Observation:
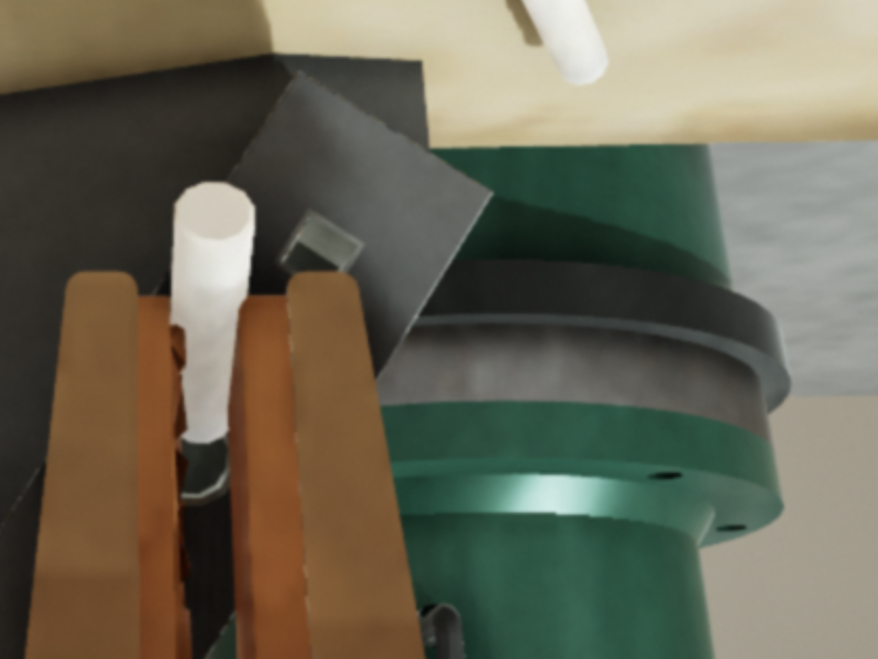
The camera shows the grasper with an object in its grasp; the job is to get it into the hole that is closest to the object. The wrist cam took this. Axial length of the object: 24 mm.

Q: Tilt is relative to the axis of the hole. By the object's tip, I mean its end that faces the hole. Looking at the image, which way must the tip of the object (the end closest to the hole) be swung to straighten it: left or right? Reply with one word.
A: right
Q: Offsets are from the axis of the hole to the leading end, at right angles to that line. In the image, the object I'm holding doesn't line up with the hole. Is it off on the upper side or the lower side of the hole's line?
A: upper
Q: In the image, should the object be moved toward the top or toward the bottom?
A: Bottom
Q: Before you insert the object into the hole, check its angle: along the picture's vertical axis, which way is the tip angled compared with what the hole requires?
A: Down
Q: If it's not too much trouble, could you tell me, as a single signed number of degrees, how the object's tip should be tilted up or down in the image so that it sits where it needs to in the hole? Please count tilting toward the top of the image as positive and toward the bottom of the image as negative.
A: +28°
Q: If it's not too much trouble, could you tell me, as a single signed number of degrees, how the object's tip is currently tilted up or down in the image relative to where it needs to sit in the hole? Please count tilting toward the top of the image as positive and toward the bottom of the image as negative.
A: -28°
